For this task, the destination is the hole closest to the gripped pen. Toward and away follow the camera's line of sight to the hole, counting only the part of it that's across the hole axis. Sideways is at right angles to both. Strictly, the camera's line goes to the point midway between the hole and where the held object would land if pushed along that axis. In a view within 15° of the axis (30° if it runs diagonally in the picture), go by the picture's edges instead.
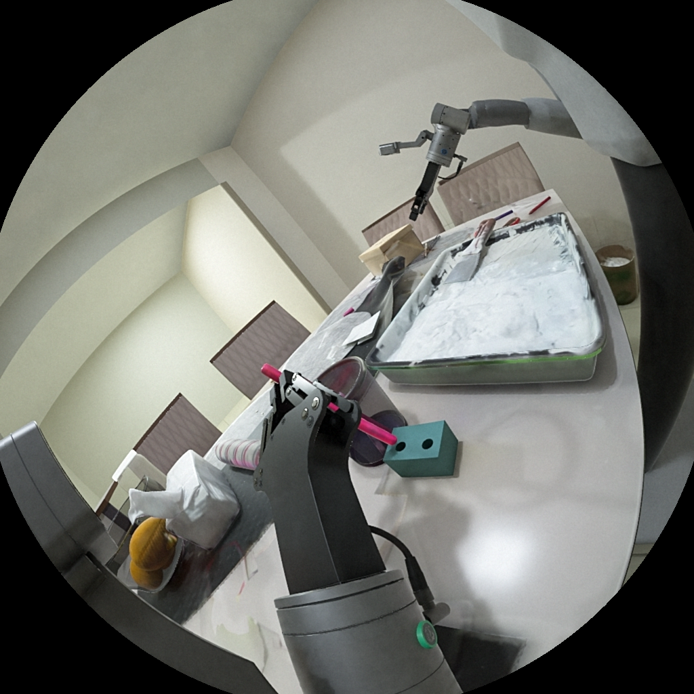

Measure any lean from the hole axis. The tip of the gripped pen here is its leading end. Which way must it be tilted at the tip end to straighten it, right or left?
left
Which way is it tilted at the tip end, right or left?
right
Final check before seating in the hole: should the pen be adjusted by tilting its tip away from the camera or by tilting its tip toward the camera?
It should be adjusted by tilting its tip 8° away from the camera.
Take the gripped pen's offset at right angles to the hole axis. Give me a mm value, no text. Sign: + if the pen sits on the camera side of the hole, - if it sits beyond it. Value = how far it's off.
-3.0
